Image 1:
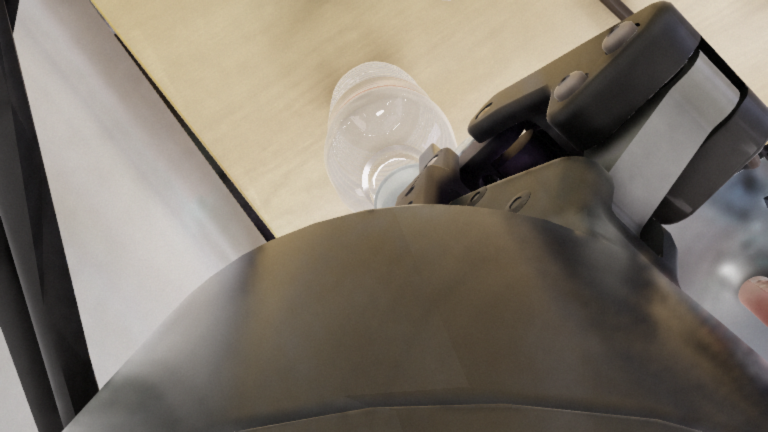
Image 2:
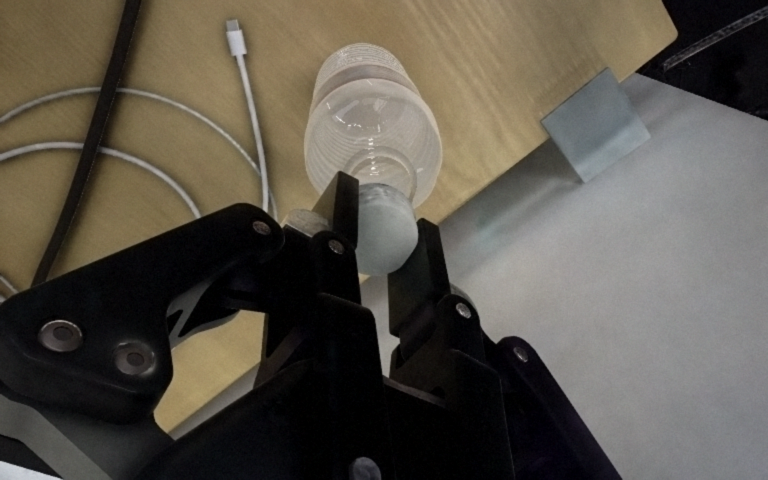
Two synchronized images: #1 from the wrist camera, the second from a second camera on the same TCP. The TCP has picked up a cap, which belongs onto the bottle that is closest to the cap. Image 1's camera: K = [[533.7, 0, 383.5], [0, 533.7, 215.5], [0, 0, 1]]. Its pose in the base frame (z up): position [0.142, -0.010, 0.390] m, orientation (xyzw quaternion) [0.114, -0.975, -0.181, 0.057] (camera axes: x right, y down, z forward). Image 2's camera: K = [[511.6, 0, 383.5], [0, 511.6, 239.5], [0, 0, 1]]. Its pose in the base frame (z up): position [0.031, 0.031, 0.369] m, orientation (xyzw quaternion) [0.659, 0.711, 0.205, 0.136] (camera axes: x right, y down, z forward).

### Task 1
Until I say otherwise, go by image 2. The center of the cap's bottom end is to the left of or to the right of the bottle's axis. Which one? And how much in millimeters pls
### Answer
left, 4 mm

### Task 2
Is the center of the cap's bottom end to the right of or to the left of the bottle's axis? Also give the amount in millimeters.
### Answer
left, 4 mm

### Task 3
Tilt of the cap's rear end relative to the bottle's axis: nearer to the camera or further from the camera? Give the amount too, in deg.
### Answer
nearer, 1°

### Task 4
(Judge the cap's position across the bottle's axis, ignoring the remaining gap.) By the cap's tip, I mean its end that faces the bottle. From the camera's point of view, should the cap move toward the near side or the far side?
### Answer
Toward the far side.

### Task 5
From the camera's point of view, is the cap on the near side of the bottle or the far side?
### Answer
The near side.
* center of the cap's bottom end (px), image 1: (415, 202)
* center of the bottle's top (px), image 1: (399, 183)
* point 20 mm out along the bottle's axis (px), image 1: (404, 199)
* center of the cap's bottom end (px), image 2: (372, 223)
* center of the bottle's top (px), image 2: (379, 187)
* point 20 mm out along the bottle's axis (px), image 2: (383, 208)
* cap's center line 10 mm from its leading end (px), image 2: (376, 237)
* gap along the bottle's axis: 35 mm
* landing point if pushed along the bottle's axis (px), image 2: (367, 184)
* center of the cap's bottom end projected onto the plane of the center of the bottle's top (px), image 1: (404, 172)
